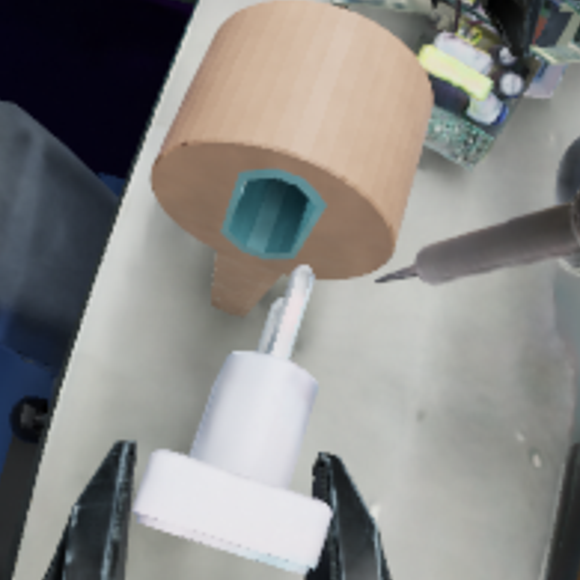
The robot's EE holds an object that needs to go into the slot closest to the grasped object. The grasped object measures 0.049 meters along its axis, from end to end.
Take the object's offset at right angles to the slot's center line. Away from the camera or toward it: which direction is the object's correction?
Away from the camera.

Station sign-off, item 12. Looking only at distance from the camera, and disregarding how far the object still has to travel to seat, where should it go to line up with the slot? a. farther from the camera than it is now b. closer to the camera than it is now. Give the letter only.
a

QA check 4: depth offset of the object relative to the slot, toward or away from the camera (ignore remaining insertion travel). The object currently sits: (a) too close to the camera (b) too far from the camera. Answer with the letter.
a

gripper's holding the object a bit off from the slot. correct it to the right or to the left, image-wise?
to the left
